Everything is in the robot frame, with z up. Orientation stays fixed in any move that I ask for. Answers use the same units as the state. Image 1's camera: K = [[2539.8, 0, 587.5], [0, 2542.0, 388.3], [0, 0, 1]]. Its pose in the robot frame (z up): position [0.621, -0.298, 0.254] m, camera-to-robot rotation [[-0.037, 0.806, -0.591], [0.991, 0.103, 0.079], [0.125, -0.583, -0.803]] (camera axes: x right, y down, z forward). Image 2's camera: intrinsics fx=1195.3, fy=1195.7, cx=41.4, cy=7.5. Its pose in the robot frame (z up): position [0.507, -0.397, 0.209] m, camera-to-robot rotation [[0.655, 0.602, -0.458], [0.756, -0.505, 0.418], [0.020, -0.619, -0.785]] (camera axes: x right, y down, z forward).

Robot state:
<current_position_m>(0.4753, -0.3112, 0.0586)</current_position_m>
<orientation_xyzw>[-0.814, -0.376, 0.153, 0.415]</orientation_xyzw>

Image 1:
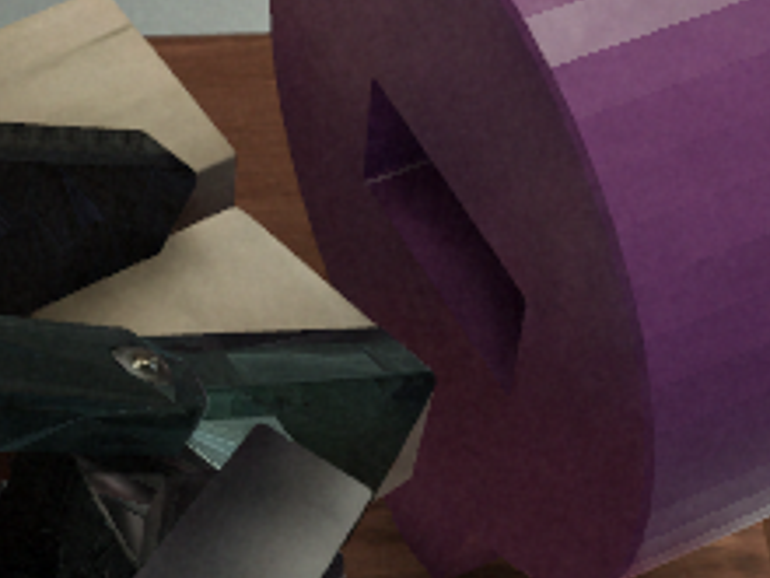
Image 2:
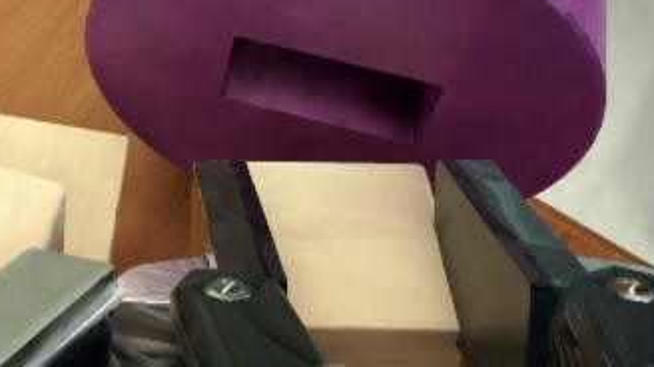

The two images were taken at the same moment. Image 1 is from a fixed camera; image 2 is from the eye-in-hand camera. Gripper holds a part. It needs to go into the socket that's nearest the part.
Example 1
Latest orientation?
[-0.814, -0.376, 0.153, 0.415]

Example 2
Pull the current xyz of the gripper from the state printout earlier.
(0.4753, -0.3112, 0.0586)

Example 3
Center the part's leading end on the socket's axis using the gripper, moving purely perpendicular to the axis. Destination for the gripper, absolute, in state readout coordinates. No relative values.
(0.4738, -0.3122, 0.0661)

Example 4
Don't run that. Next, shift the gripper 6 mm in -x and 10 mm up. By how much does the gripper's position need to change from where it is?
(-0.0060, 0.0000, 0.0100)
